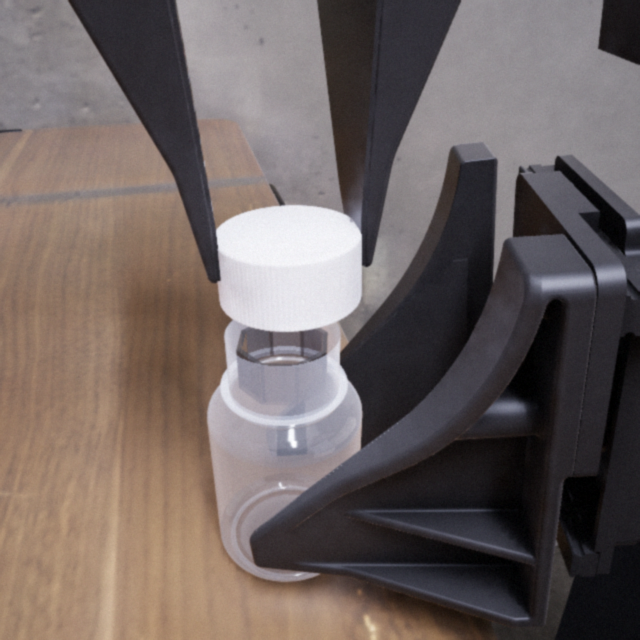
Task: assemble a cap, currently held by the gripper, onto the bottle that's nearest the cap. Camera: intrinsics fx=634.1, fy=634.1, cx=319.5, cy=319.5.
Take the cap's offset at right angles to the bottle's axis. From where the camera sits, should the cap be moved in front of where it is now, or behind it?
behind
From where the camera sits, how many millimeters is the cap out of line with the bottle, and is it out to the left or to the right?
2.6 mm, to the right
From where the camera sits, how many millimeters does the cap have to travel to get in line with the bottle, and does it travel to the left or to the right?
2.6 mm, to the left
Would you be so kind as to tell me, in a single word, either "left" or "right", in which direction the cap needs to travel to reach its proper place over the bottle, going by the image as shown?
left
